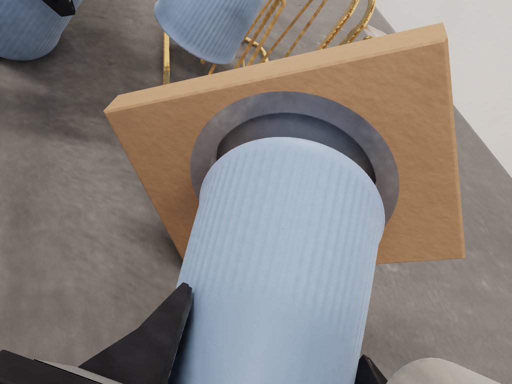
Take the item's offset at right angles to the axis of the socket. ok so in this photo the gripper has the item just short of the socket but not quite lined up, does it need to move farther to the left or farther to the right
farther to the left
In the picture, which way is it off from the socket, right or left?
right
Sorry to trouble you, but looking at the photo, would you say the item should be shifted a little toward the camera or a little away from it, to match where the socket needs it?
away
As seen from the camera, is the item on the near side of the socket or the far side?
near
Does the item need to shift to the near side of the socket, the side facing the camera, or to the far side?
far
